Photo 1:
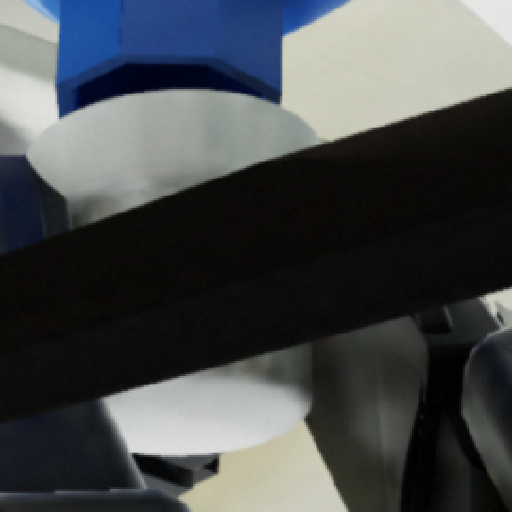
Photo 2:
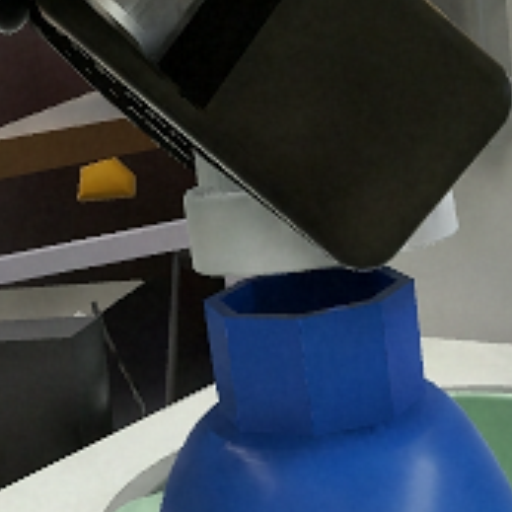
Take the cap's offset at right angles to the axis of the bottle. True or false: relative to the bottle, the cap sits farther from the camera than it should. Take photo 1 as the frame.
True
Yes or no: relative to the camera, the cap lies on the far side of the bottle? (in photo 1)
Yes
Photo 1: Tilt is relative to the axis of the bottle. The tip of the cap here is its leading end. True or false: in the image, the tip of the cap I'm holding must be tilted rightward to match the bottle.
True
